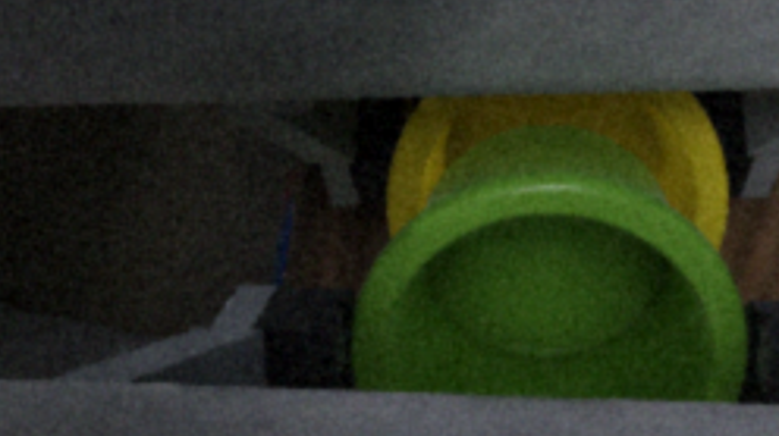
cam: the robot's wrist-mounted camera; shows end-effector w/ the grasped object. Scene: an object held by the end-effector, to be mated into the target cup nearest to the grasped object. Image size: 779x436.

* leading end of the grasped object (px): [546, 245]
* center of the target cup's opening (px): [556, 212]
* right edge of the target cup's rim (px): [697, 201]
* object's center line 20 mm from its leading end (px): [546, 304]
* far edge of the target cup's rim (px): [565, 340]
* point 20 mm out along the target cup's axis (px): [560, 252]
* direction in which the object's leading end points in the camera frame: [0.06, -0.50, 0.86]
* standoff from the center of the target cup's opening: 6.4 mm
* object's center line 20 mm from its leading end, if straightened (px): [548, 290]
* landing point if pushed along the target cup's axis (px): [545, 233]

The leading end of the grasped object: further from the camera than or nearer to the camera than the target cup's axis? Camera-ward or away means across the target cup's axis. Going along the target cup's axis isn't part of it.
further

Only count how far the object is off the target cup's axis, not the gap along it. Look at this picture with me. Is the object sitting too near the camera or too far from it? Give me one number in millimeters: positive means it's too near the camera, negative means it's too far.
-3.3 mm

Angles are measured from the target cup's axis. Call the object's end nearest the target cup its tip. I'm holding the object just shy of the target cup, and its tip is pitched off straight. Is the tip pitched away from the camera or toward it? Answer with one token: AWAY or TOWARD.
TOWARD
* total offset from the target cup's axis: 3.9 mm
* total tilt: 6 degrees
